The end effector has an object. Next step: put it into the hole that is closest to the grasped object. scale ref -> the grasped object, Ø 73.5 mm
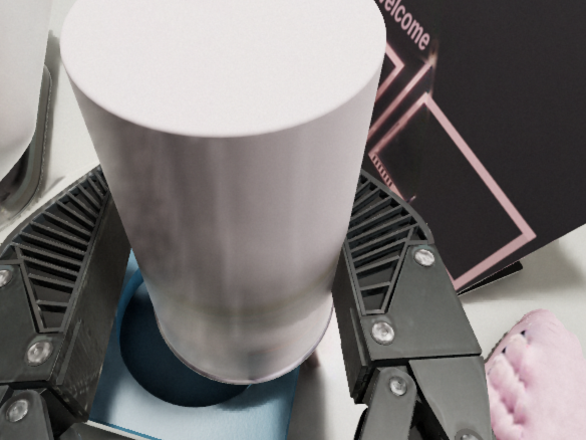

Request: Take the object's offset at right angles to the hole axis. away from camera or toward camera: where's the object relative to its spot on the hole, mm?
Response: away from camera, 6 mm

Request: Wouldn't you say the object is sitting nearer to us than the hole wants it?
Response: No

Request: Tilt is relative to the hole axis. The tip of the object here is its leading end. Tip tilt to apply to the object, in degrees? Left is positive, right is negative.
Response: +12°

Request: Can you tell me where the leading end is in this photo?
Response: (244, 284)

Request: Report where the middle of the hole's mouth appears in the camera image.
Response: (200, 314)

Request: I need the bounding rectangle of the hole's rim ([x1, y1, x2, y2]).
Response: [116, 240, 278, 406]

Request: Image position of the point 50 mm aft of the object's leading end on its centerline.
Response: (239, 222)

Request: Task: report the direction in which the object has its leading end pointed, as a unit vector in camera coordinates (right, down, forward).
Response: [-0.02, 0.60, 0.80]

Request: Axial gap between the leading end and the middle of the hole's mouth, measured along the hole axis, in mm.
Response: 36 mm

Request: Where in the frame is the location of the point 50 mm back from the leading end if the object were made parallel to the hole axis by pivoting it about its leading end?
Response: (273, 226)
